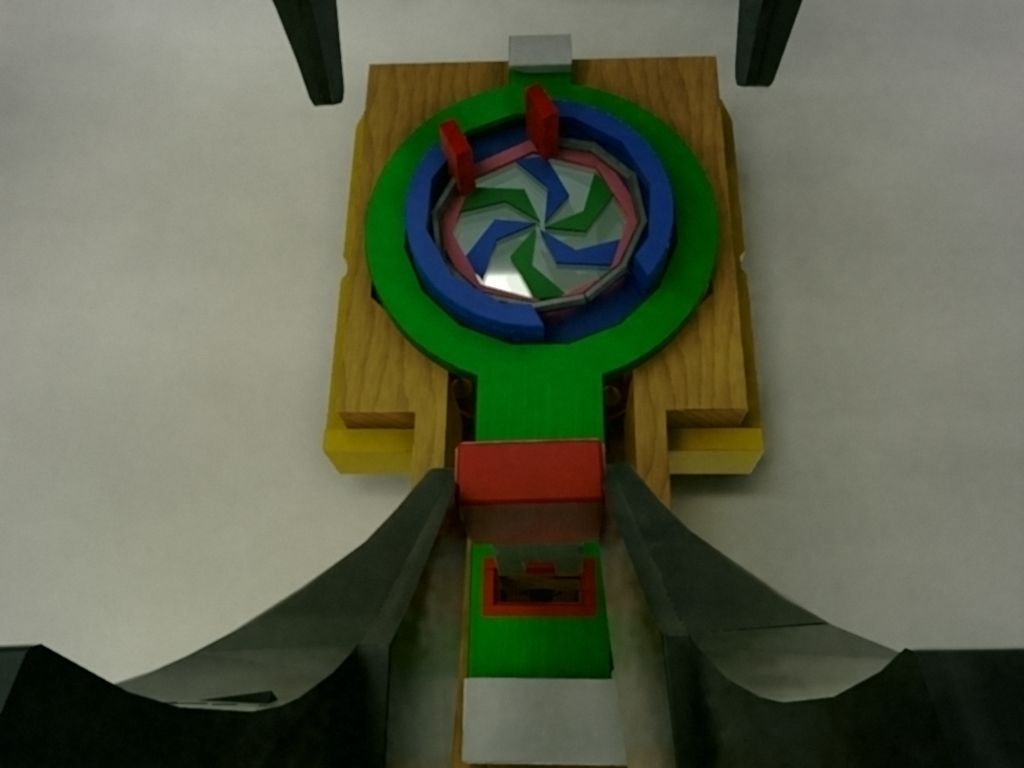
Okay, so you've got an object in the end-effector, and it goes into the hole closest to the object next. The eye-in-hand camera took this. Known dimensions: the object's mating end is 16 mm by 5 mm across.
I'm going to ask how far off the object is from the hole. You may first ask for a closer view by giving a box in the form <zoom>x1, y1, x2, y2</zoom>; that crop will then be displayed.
<zoom>430, 400, 650, 620</zoom>
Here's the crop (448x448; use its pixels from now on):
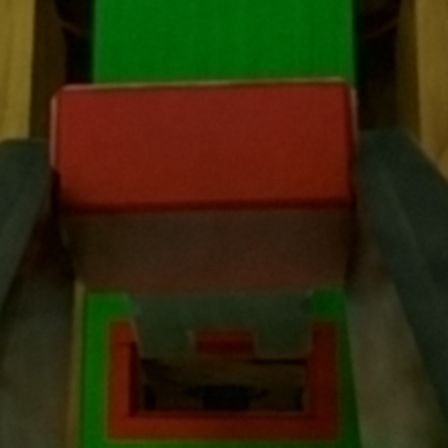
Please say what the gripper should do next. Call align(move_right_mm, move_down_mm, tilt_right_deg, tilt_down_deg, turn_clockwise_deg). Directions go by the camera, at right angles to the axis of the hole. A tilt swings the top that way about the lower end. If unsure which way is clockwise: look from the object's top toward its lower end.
align(-0.6, 2.4, 1, 4, 1)
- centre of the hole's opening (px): [222, 379]
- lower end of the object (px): [226, 340]
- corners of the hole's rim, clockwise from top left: [134, 346], [310, 347], [311, 413], [133, 413]
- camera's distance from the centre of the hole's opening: 19.2 cm
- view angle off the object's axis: 16 degrees
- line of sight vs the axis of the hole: 11 degrees
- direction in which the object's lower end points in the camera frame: [0.06, 0.45, 0.89]
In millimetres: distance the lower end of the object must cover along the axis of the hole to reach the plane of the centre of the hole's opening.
Hard to tell when looking along the axis: about 0 to 17 mm. A side view would help.
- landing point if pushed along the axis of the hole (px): [227, 355]
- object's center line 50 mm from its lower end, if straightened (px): [211, 194]
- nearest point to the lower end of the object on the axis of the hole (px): [220, 365]
